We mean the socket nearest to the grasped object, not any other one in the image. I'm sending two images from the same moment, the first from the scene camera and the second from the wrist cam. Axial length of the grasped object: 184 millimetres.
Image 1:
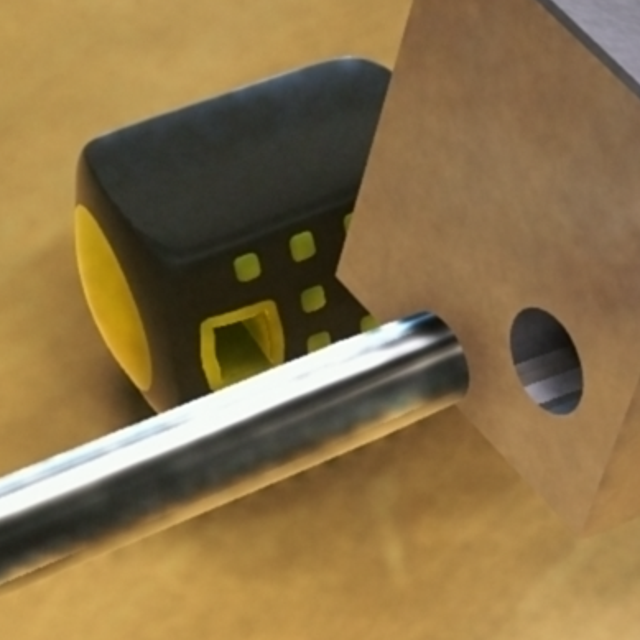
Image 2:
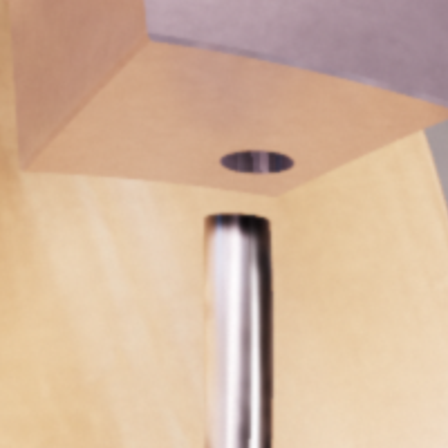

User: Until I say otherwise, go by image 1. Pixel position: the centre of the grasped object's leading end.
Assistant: (439, 356)
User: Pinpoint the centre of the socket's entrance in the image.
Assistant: (546, 361)
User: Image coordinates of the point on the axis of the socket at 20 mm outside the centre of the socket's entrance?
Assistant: (355, 429)
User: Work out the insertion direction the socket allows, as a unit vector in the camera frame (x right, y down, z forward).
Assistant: [0.78, -0.29, 0.56]
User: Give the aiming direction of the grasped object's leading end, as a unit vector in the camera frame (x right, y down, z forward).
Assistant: [0.80, -0.33, 0.50]
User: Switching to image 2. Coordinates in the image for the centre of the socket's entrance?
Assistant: (257, 162)
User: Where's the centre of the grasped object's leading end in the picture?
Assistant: (237, 219)
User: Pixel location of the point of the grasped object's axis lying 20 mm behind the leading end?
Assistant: (237, 373)
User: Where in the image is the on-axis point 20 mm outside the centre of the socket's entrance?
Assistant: (266, 307)
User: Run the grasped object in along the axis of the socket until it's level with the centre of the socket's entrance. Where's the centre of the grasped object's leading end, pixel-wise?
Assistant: (232, 156)
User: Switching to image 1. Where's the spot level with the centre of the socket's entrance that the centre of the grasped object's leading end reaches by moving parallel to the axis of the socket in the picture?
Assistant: (521, 328)
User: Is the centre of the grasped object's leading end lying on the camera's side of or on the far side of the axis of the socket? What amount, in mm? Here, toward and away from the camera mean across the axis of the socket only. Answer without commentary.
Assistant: Far side, 1.8 mm
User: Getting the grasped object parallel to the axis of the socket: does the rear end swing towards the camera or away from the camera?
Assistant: Towards
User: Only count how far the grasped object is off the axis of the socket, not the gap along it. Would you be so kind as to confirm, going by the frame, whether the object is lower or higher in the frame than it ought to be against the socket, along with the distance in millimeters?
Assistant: Higher, 3.3 mm
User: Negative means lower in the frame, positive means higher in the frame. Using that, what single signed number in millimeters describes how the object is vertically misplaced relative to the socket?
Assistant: +3.3 mm
